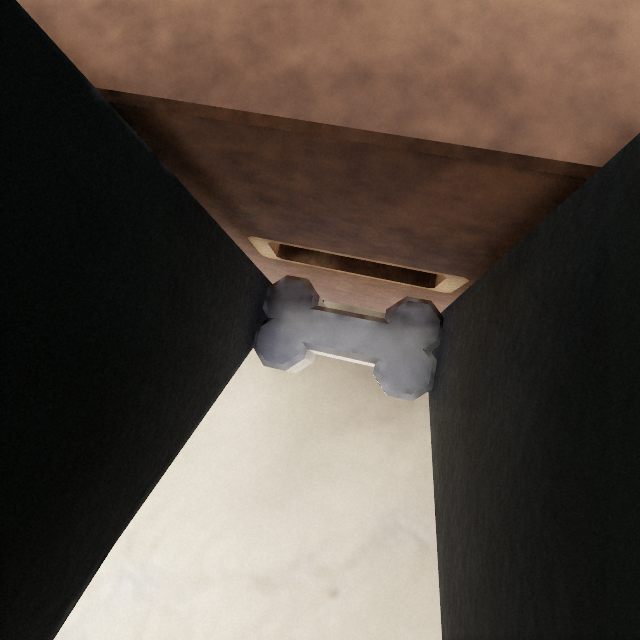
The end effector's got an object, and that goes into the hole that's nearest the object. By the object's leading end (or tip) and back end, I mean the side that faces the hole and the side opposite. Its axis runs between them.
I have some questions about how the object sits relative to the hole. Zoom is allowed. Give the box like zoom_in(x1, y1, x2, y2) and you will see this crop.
zoom_in(190, 130, 510, 450)
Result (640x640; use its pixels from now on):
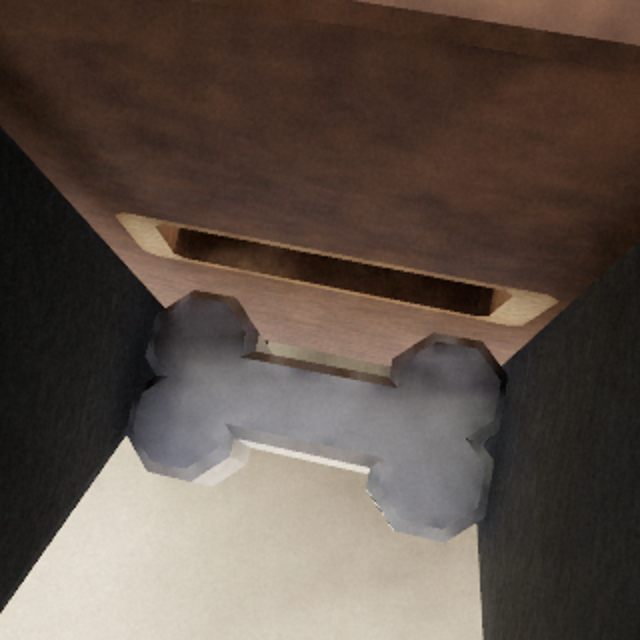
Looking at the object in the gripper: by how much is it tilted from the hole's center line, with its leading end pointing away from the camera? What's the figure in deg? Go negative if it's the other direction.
4
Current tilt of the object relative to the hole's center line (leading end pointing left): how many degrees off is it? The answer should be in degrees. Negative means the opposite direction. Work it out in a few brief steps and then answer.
Leading end at [334, 326]
10 mm back along its center line: [311, 429]
If it were straight, that would be at [312, 430]
The difference has a component of 0.9 px left
At about 10.83 px/mm, that's 0.9 / 10.83 = 0.1 mm
Its back end leans asin(0.1 / 10) = 1° that way, so its leading end points right
So: -1
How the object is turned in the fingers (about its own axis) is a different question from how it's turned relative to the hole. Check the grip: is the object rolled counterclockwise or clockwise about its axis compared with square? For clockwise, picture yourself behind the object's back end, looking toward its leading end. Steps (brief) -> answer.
Across its leading end, its midline runs from [190, 300] to [493, 355]
Square in the fingers, that would run from [188, 298] to [492, 356]
So it's rolled about 2° counterclockwise
So: counterclockwise
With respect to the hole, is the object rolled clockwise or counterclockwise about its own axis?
counterclockwise
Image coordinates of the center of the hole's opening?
[328, 272]
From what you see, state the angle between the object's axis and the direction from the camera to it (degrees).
75
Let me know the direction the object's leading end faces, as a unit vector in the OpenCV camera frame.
[0.23, -0.96, 0.16]
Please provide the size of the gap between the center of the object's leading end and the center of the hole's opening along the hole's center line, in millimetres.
5.2
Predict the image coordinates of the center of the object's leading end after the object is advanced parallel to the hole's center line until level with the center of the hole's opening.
[346, 274]
